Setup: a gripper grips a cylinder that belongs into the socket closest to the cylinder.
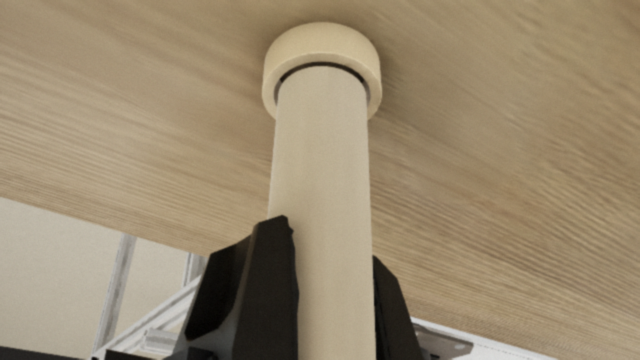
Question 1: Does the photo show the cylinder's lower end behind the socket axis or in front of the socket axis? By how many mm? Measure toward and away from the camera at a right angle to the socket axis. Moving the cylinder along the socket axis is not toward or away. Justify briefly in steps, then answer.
Leading end at (322, 98), socket at (321, 98)
Gap along the axis ≈ 3.3 mm
Pushed straight in, it lands at (322, 90)
Its miss has a component of 7.6 px toward the viewer
Scale that way ≈ 2.07 px/mm
Offset = 7.6 / 2.07 = 3.7 mm
=> in front, 3.7 mm
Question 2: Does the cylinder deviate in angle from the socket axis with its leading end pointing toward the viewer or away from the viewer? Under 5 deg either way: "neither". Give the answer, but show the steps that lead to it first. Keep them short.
If it were straight, the cylinder would be seen about 47° from end-on
It's seen about 47° from end-on
Its back end leans 47 - 47 = 0°
=> neither
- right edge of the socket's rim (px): (370, 98)
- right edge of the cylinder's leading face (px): (366, 98)
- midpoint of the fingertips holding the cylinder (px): (306, 252)
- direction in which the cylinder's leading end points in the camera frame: [0.02, -0.83, 0.56]
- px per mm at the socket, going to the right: 2.9
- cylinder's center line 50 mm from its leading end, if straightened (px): (321, 231)
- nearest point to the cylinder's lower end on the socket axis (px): (321, 105)
